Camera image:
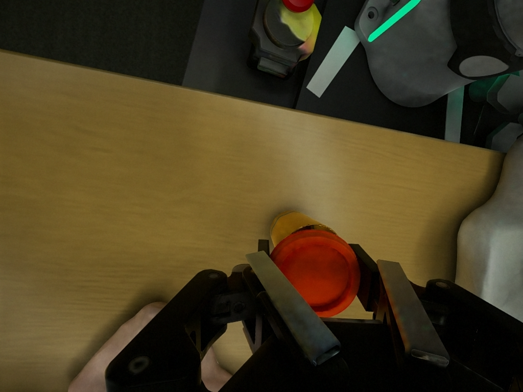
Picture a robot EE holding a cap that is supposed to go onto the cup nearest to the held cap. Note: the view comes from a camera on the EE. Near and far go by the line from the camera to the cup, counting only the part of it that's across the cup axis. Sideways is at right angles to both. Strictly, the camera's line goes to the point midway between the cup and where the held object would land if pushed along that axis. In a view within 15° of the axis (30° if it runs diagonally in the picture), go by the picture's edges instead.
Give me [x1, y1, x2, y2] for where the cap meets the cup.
[190, 180, 380, 370]
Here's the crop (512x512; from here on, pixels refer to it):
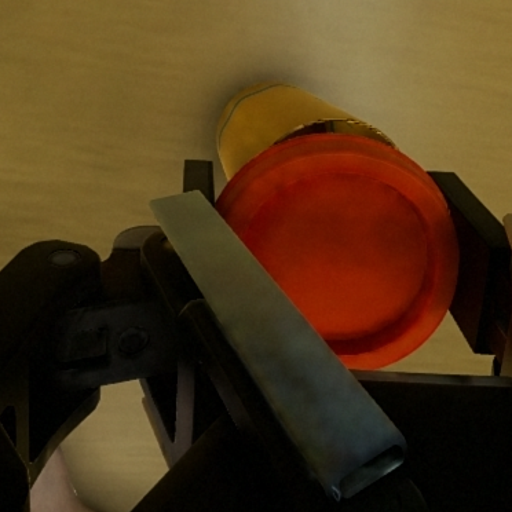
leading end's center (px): (329, 249)
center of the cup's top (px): (332, 204)
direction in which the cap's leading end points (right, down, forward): [-0.03, -0.19, 0.98]
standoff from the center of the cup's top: 25 mm
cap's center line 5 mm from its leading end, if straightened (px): (338, 260)
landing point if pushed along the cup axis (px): (288, 207)

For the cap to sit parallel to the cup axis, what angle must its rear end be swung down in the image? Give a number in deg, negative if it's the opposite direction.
-10

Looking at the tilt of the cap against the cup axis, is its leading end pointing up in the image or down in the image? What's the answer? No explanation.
up

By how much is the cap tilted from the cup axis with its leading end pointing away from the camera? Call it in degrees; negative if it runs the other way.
6

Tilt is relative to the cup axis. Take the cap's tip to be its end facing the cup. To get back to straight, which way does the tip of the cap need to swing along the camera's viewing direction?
Toward the camera

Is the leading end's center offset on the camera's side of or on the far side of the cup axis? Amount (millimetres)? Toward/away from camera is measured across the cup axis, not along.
camera's side, 8 mm

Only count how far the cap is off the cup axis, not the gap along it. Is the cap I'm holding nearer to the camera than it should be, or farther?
It's nearer than it should be.

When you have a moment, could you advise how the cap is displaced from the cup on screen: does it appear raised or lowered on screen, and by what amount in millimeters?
Lowered, 8 mm

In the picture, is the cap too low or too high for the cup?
It's too low in the picture.
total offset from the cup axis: 12 mm
